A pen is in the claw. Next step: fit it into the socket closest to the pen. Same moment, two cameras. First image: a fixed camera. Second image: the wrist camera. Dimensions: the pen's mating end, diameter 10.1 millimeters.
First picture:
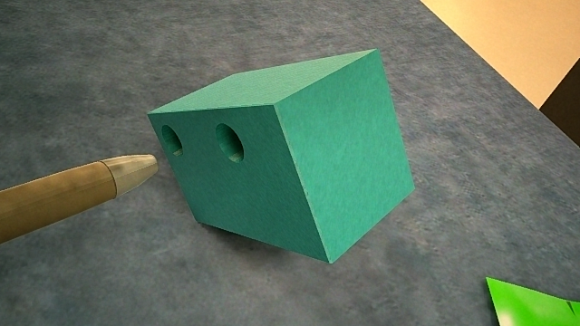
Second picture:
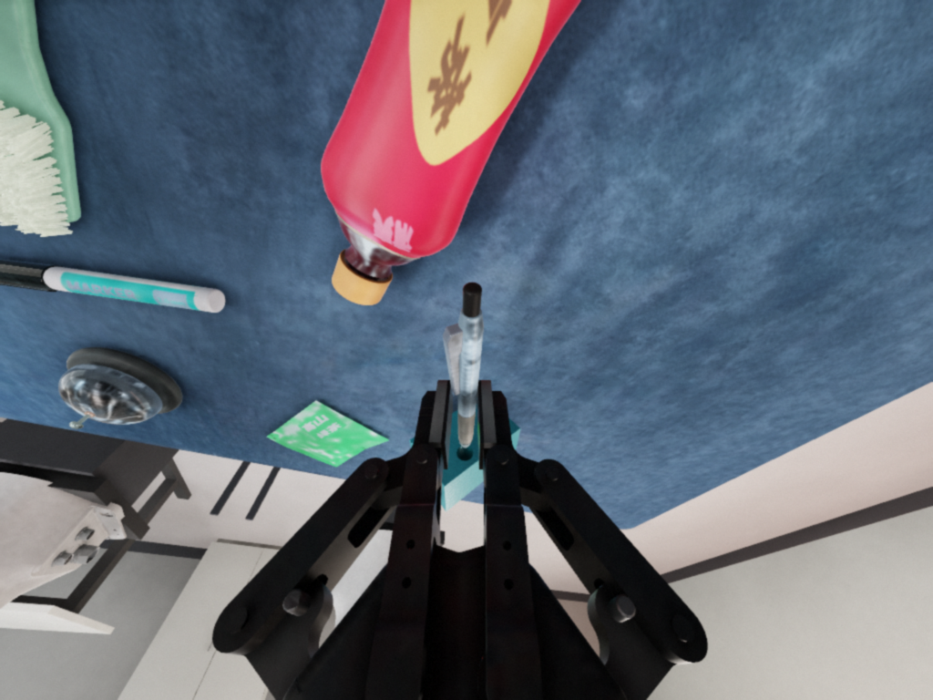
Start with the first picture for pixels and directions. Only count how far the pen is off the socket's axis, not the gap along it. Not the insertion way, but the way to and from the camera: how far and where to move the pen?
7.3 mm farther from the camera
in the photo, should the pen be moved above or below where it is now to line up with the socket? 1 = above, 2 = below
2
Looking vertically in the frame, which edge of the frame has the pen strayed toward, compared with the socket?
The top edge
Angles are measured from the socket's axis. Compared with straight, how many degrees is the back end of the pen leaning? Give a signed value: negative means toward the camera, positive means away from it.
-9°
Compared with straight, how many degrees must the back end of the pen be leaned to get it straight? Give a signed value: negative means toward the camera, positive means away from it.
+9°
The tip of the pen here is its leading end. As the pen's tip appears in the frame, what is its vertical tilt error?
Tip tilted down
